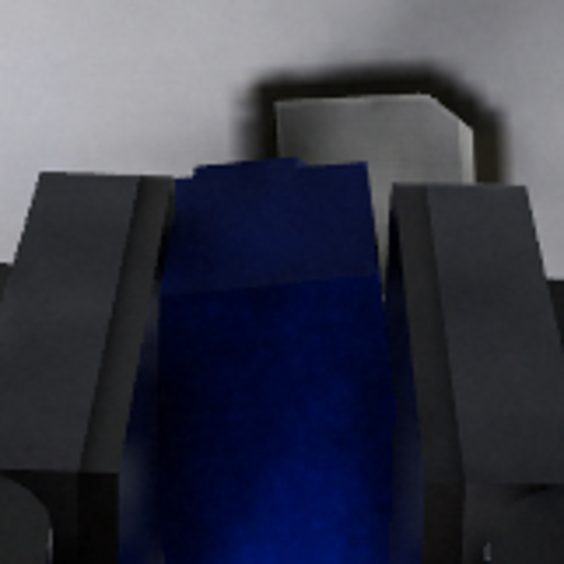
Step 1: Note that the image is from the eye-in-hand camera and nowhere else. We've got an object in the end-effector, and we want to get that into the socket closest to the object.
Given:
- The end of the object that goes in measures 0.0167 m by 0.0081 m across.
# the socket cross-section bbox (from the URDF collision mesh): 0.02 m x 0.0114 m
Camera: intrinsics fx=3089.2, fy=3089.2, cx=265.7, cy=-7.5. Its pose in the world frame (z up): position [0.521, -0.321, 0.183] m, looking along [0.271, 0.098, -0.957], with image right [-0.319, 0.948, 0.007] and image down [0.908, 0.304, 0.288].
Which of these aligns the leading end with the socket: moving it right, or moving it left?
Right
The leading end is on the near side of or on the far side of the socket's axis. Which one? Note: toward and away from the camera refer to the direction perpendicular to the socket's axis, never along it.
Near side
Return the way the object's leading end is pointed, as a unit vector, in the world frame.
[0.02, 0.02, -1.00]
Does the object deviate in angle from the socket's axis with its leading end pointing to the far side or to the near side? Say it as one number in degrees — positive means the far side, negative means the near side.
1
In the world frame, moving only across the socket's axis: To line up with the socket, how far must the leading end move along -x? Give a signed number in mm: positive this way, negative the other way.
2
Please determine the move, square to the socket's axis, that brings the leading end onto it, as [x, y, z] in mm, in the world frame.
[-1.8, 5.9, 0.0]
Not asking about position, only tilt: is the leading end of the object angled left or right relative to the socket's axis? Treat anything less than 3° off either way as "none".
none
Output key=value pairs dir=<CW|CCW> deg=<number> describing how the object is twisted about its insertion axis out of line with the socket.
dir=CCW deg=3
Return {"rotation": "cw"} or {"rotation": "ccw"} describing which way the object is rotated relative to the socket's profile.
{"rotation": "ccw"}
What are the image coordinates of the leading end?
[279, 298]
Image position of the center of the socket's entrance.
[383, 257]
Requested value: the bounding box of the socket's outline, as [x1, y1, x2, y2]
[276, 95, 485, 415]
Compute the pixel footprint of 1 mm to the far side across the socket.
16.0
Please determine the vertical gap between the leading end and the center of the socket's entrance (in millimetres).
7
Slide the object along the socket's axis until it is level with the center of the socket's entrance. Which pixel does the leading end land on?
[278, 254]
